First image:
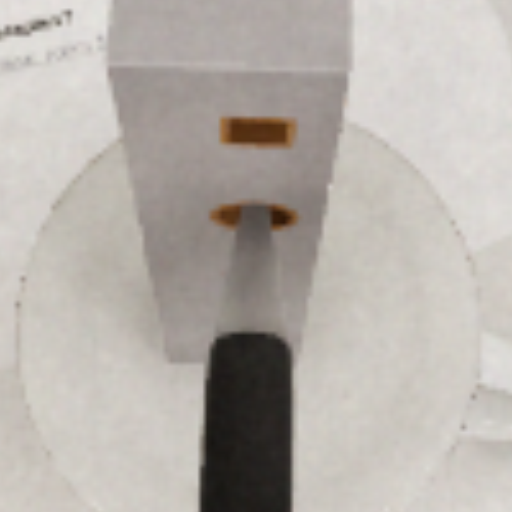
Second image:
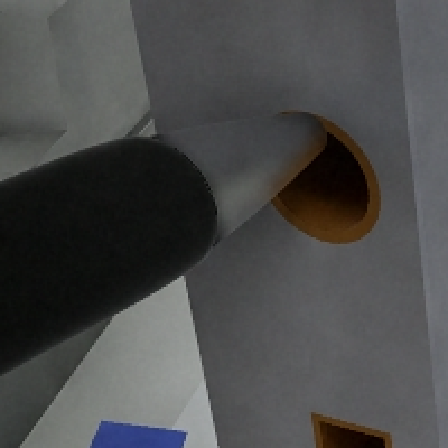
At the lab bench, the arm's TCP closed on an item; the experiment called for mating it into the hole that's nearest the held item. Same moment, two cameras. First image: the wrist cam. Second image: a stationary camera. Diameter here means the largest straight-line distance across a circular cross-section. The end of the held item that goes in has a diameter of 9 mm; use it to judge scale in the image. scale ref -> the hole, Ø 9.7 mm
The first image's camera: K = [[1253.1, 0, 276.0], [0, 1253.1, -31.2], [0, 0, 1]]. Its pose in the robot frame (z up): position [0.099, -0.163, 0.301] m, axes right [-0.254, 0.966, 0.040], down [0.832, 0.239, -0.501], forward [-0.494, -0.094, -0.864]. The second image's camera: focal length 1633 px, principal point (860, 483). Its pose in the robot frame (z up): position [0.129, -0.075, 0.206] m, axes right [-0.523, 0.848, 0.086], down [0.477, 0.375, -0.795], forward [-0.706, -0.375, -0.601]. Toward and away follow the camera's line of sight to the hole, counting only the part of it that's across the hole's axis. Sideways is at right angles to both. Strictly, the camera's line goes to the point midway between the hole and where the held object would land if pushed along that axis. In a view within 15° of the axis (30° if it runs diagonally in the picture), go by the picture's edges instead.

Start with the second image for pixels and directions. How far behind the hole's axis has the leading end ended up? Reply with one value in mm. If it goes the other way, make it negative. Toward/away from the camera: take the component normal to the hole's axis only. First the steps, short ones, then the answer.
The second image: leading end at (308, 132), hole at (317, 178)
The first image: leading end at (255, 208), hole at (254, 217)
Let g be the gap along the axis, d the offset away from the second image's camera, and s the offset downward in the second image
s ≈ -3.3 mm
In the second image it looks -1.8 mm out along the axis: 0.69 g + 0.72 d + 0.01 s = -1.8
In the first image it looks -1.1 mm out along the axis: 0.95 g + 0.2 d + 0.25 s = -1.1
Solving: g = 0.3 mm, d = -2.7 mm
So: -2.7

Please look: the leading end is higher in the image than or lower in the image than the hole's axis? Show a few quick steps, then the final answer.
Leading end at (308, 132), hole at (317, 178)
Gap along the axis ≈ 0.3 mm
Pushed straight in, it lands at (310, 131)
Its miss has a component of 42.4 px toward the top of the picture
Scale that way ≈ 12.9 px/mm
Offset = 42.4 / 12.9 = 3.3 mm
So: Higher

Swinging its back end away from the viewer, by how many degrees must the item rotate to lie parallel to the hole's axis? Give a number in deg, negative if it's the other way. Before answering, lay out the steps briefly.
If it were straight, the item would be seen about 43° from end-on
It's seen about 39° from end-on
Its back end leans 43 - 39 = 4° toward the viewer, so its leading end points away from the viewer
So: +4

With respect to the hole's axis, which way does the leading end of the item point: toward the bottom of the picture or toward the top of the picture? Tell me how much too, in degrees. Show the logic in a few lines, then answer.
Leading end at (308, 132)
20 mm back along its center line: (144, 209)
If it were straight, that would be at (149, 239)
The difference has a component of 27.1 px toward the top of the picture
At about 14.98 px/mm, that's 27.1 / 14.98 = 1.8 mm
Its back end leans asin(1.8 / 20) = 5° that way, so its leading end points toward the bottom of the picture
So: Down, 5 degrees
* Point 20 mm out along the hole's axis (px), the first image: (248, 371)
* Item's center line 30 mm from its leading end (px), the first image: (247, 446)
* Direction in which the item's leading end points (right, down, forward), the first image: [0.02, -0.80, 0.60]
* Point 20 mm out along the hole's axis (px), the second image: (161, 289)
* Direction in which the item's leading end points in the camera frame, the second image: [0.30, -0.45, 0.84]
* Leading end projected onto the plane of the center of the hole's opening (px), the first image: (255, 206)

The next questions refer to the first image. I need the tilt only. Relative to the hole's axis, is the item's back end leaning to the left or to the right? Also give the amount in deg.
0 degrees

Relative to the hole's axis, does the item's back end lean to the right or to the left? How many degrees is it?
0 degrees
